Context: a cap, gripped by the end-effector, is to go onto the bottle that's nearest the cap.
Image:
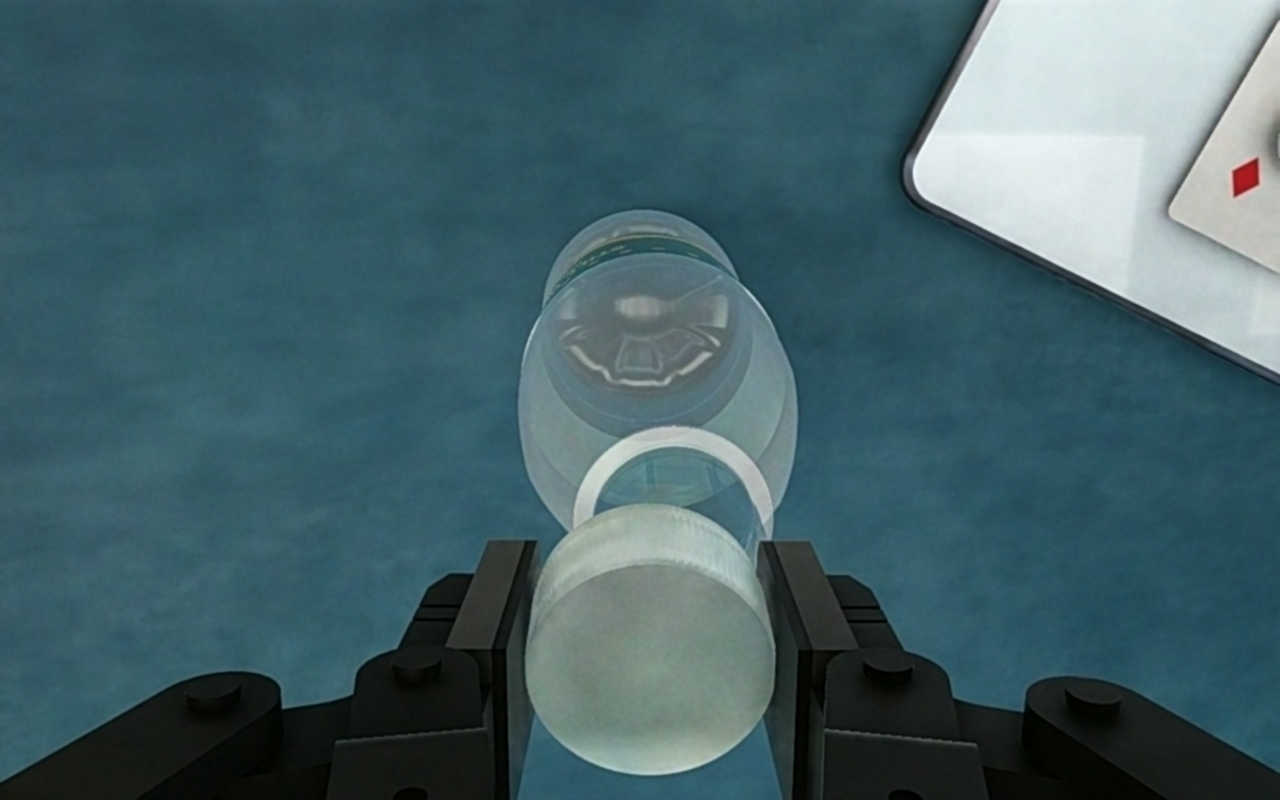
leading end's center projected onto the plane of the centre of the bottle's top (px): (647, 585)

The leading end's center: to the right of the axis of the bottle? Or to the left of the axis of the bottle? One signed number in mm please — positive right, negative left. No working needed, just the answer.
-4.8

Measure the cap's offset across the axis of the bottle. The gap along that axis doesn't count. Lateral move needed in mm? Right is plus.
4.8 mm

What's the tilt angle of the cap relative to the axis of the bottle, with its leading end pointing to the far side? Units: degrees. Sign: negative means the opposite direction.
-6.2

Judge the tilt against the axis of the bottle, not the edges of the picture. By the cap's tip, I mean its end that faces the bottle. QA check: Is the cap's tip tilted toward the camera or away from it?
The tip is tilted 6.2° toward the camera.
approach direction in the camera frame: [-0.02, -0.25, 0.97]
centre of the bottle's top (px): (679, 566)
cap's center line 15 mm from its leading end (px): (650, 667)
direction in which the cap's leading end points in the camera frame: [-0.01, -0.35, 0.94]
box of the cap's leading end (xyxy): [536, 503, 759, 697]

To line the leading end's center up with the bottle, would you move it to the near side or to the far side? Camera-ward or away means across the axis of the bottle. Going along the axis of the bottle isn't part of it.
near side

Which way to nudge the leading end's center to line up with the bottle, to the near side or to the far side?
near side
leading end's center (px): (648, 603)

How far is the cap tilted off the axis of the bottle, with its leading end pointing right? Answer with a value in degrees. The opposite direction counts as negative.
+1.1
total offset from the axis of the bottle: 5.4 mm
